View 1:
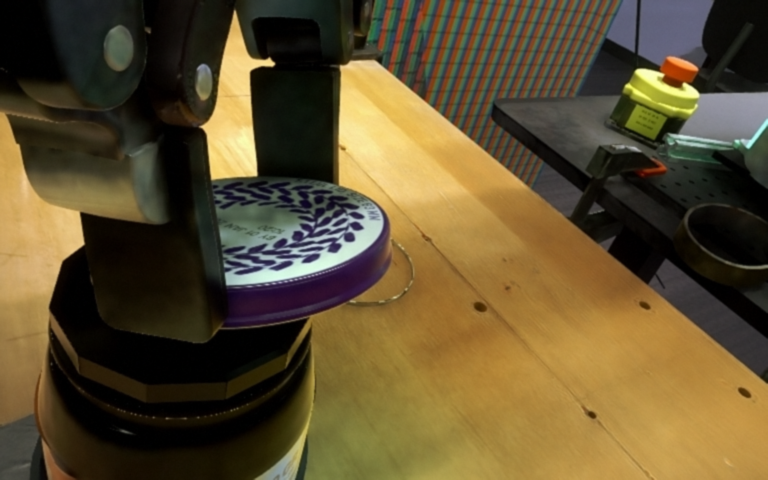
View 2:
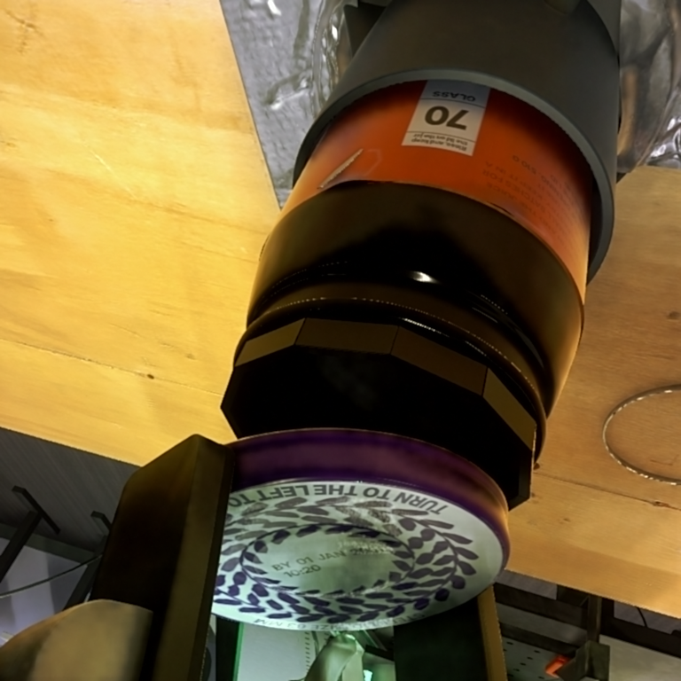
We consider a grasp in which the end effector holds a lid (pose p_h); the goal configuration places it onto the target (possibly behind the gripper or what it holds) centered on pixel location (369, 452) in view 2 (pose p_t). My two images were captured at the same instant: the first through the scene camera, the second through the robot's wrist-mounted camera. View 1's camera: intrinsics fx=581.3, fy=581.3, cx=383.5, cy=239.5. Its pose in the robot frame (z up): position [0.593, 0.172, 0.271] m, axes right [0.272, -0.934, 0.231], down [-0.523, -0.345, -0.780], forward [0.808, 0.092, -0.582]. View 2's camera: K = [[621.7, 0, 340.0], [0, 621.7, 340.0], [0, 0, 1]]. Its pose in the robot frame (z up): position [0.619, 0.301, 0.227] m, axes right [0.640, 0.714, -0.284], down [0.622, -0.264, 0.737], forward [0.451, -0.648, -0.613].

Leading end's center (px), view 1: (249, 252)
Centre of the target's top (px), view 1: (191, 285)
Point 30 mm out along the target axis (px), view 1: (196, 180)
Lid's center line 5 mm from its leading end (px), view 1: (248, 232)
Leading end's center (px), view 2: (327, 528)
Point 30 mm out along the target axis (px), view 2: (320, 614)
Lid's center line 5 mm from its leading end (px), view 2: (327, 553)
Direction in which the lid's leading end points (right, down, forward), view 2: [-0.01, -0.73, 0.68]
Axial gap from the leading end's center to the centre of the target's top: 12 mm
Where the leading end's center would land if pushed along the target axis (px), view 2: (344, 475)
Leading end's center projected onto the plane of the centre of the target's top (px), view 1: (245, 288)

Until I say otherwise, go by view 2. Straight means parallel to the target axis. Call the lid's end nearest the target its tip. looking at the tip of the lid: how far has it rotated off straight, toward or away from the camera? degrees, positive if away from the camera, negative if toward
+5°

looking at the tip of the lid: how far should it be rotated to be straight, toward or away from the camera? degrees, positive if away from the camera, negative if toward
-5°

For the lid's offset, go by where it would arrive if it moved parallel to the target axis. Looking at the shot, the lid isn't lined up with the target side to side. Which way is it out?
Left

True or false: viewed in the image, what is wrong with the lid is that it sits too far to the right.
False

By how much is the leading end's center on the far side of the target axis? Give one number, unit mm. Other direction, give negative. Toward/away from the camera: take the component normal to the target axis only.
+12

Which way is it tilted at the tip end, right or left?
left

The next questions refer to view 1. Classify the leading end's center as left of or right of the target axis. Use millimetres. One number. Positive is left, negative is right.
-13

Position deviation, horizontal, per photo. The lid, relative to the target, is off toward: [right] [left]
Right
